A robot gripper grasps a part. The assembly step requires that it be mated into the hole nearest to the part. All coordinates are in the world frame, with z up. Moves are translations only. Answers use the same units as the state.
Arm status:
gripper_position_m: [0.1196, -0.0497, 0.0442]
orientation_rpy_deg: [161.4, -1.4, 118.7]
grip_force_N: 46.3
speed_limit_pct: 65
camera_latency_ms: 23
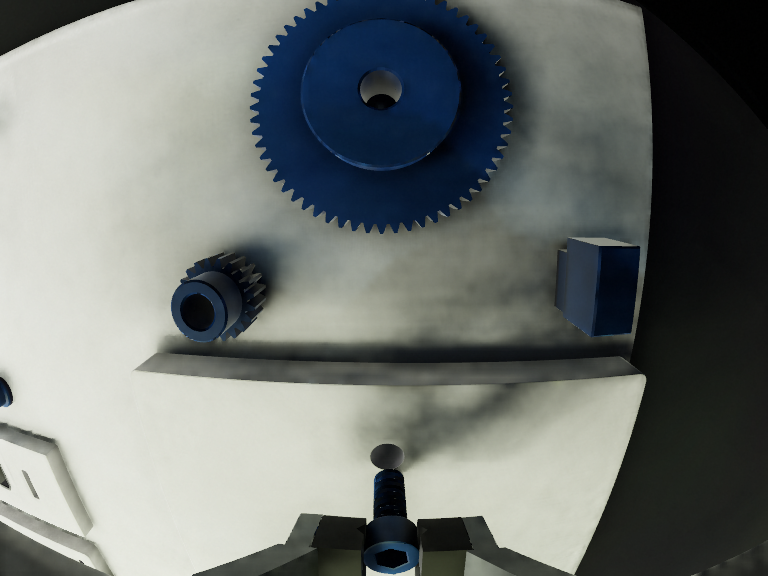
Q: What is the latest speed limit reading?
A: 65%
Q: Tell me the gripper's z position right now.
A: 0.0442 m
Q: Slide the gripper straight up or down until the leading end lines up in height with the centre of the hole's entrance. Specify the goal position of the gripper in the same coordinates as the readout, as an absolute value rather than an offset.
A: [0.1196, -0.0497, 0.0399]
